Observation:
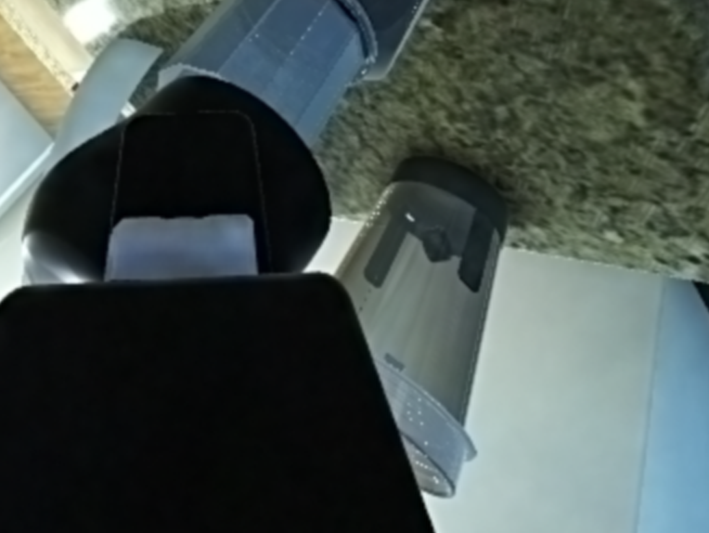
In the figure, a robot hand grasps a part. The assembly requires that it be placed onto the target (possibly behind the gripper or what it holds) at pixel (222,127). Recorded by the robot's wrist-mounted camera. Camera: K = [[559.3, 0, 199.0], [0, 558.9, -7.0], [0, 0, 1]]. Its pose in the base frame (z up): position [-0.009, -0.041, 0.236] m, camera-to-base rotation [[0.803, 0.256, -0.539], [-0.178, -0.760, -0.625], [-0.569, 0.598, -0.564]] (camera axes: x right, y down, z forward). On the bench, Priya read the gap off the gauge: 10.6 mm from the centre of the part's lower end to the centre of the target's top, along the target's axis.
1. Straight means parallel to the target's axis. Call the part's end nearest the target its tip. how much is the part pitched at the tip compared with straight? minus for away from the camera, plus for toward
-13°
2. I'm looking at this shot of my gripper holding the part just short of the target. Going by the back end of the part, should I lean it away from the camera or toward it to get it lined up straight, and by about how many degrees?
Away from the camera, 13°
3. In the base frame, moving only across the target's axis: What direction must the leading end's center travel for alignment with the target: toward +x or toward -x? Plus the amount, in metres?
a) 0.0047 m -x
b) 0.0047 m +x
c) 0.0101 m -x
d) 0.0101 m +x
c
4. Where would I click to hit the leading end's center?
(231, 169)
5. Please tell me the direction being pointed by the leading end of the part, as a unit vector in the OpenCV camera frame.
[0.60, -0.39, 0.70]
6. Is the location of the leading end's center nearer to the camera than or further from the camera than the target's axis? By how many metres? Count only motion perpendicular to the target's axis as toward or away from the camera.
Nearer, 0.0082 m
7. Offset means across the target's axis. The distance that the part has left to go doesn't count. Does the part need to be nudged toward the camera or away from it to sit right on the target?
Away from it
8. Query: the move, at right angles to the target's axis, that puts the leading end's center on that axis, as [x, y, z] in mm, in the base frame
[-10.1, -4.1, 0.0]
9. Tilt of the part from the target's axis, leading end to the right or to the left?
Right
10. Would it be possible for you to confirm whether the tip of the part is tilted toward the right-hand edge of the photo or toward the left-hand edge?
It is tilted toward the right-hand edge.
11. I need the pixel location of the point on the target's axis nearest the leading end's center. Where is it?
(197, 160)
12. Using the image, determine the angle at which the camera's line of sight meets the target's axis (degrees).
64°
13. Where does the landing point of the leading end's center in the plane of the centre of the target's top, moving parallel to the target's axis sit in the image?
(257, 133)
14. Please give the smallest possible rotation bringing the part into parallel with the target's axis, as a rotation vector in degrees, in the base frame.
[14, 0, 0]
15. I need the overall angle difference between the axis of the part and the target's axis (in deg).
14°
